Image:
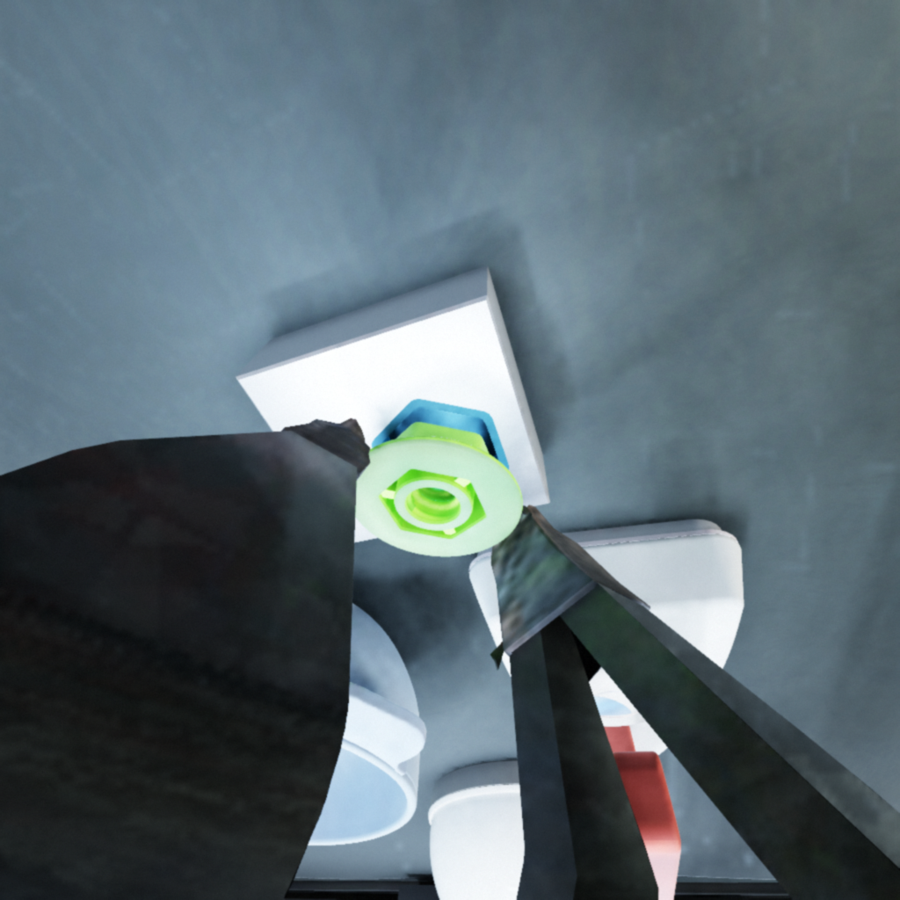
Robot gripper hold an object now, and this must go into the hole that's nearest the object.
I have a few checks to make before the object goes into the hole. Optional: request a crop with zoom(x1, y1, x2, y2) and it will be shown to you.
zoom(350, 370, 540, 560)
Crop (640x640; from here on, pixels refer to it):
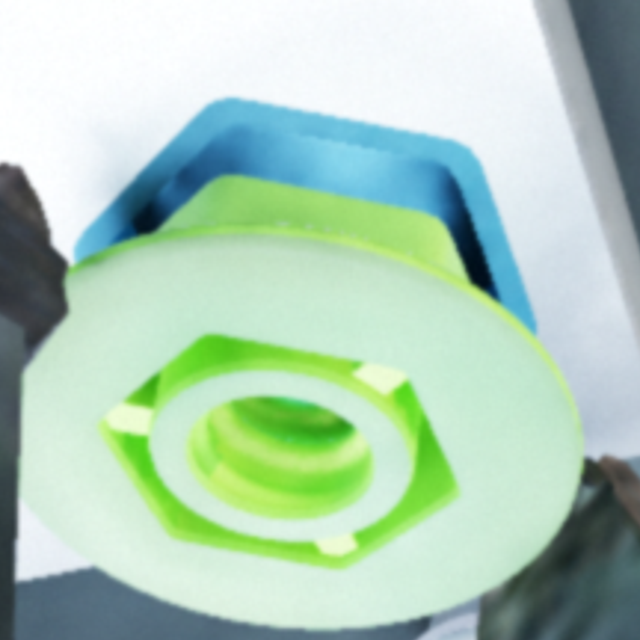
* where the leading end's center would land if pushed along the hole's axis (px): (305, 296)

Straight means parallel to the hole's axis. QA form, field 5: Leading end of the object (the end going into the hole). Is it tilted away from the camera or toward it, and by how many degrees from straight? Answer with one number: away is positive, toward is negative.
-7°

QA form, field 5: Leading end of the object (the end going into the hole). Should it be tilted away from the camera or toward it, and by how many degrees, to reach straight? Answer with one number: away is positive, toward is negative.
7°
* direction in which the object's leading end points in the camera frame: [0.10, -0.68, 0.73]
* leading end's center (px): (301, 323)
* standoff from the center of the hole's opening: 2.9 mm
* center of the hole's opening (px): (306, 294)

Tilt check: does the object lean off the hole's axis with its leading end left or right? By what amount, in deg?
right, 1 degree
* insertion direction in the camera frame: [0.07, -0.59, 0.80]
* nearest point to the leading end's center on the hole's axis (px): (303, 320)

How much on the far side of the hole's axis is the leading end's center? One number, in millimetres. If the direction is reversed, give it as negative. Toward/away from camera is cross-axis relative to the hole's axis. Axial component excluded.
0.3
